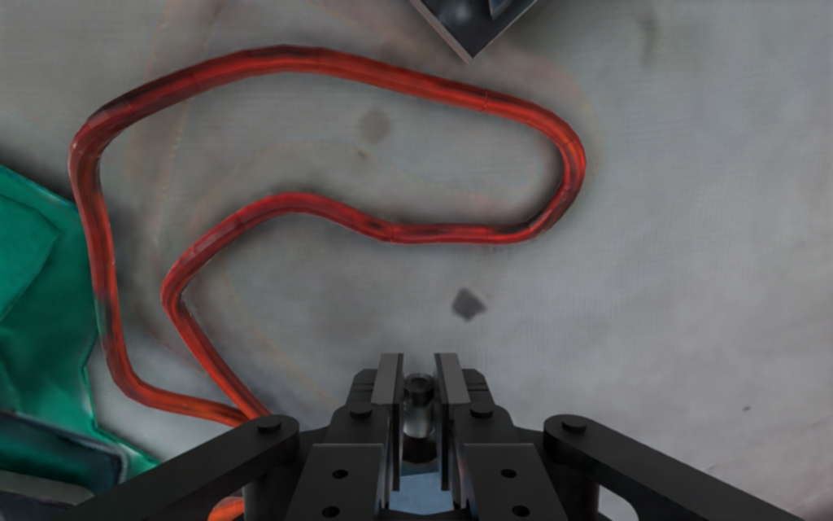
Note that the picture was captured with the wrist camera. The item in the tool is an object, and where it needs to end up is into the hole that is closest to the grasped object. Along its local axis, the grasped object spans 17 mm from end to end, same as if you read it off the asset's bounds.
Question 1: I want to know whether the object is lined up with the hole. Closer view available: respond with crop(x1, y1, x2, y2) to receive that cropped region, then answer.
crop(340, 370, 470, 500)
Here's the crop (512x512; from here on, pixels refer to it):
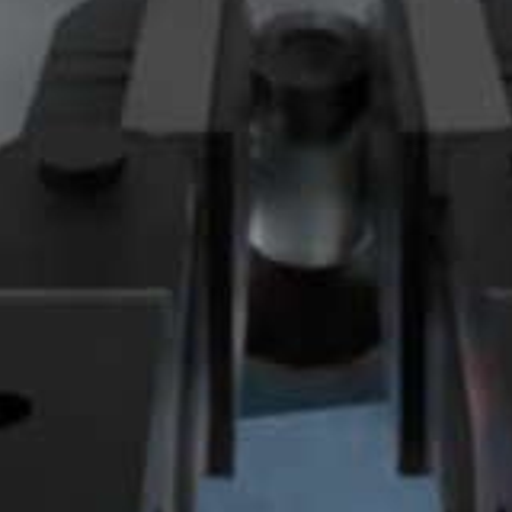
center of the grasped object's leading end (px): [309, 236]
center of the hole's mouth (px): [307, 301]
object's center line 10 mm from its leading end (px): [310, 128]
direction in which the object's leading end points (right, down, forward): [0.00, 0.94, 0.35]
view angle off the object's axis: 51°
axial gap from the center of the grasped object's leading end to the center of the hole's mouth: 2 mm
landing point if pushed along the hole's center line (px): [309, 253]
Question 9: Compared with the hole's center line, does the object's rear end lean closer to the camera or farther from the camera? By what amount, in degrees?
1° closer
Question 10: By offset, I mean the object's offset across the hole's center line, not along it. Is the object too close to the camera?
No.
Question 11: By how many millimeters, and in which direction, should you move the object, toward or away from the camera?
5 mm toward the camera
